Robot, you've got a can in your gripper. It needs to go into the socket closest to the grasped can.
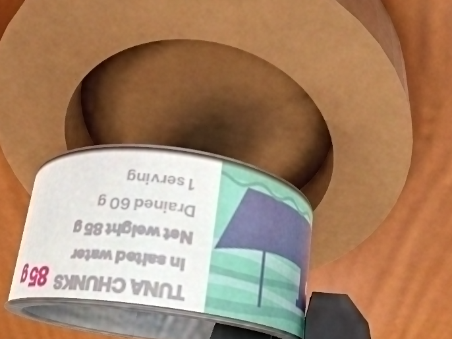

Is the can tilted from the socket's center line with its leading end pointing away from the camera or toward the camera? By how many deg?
toward, 25°
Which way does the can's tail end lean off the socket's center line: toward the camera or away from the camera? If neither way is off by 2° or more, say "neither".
away
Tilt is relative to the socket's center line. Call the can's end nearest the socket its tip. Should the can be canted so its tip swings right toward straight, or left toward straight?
Right
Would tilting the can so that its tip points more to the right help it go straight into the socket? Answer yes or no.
yes
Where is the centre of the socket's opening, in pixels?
(198,161)
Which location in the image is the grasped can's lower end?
(177,200)
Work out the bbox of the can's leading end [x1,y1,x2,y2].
[38, 141, 312, 239]
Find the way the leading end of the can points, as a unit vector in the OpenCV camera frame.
[0.11, -0.96, 0.24]
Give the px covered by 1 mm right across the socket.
3.9
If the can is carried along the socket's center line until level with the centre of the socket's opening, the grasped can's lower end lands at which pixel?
(187,160)
